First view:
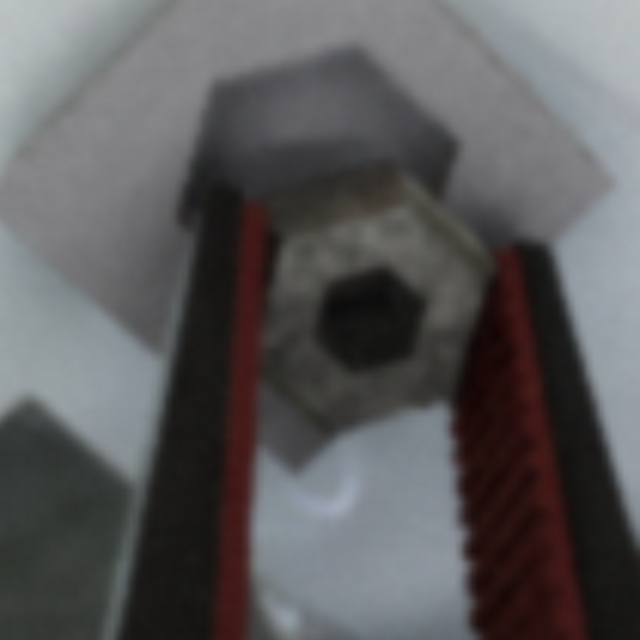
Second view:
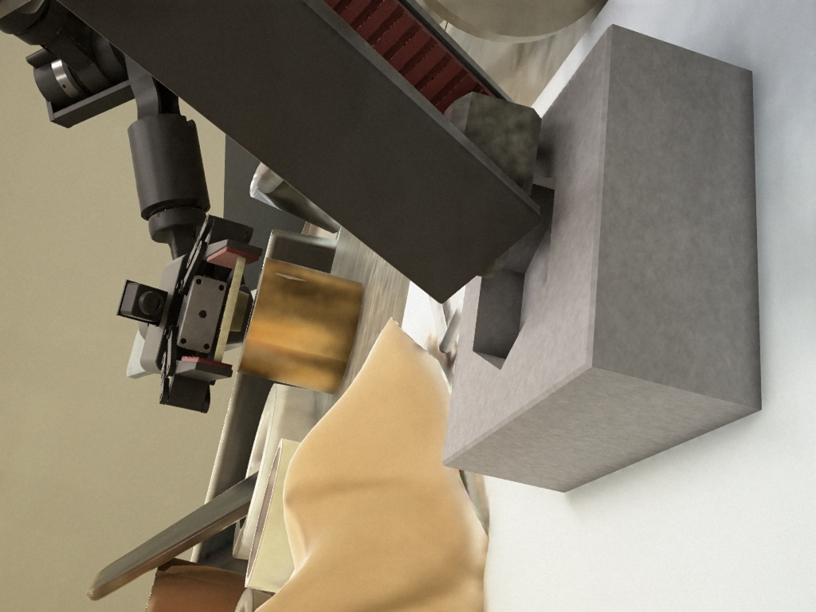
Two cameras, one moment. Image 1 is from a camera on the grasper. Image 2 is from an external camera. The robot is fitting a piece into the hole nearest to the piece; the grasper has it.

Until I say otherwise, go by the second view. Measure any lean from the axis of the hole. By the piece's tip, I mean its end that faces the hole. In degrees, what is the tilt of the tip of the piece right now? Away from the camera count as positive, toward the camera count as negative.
-6°
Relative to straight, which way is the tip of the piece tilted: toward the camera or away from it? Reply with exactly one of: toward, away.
toward
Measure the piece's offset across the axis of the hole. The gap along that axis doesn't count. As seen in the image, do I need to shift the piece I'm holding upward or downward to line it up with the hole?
downward
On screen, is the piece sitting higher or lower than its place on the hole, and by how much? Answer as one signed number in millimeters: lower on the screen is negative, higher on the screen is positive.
+12.7 mm
